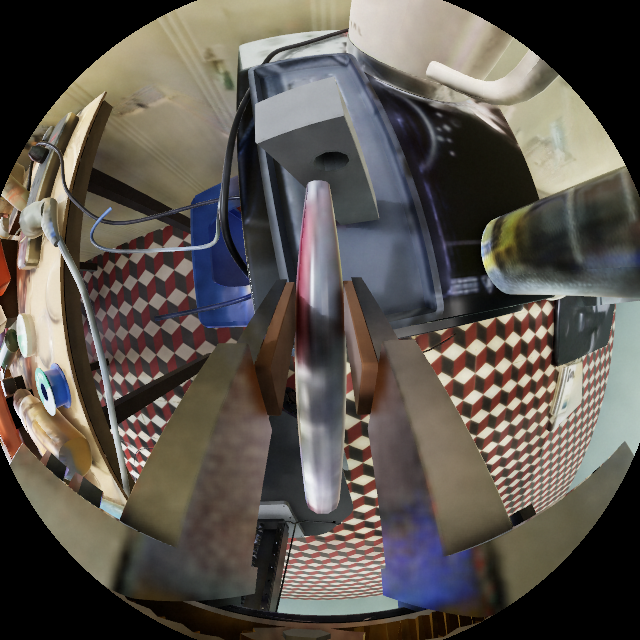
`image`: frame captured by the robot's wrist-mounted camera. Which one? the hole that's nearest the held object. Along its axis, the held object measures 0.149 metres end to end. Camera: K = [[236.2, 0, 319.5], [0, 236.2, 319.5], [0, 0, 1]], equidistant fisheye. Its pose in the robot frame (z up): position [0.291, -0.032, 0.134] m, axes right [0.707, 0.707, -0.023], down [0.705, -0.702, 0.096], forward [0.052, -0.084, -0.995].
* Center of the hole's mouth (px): [331, 161]
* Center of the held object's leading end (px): [318, 184]
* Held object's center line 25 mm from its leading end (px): [319, 252]
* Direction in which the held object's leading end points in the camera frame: [-0.01, -0.98, -0.19]
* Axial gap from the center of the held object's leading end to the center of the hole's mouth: 4.9 mm
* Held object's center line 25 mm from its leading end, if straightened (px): [326, 251]
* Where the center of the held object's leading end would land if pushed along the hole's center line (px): [316, 173]
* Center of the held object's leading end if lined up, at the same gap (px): [333, 173]
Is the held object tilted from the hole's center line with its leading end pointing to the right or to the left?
Right
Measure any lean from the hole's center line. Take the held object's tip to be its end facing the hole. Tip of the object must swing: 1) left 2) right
1
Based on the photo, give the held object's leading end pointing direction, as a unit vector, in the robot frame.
[-0.71, 0.70, 0.10]
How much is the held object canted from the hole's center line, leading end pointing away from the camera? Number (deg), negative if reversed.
-5
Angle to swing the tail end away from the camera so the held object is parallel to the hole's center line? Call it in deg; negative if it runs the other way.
-5
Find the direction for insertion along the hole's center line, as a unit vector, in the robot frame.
[-0.78, 0.62, 0.00]
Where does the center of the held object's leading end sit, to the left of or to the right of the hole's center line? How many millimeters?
Left, 5.5 mm
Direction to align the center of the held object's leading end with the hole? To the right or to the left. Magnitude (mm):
Right, 5.5 mm
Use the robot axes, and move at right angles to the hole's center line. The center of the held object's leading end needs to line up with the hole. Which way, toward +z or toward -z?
+z
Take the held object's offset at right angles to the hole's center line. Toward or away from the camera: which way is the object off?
Away from the camera
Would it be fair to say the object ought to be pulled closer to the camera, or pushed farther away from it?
pulled
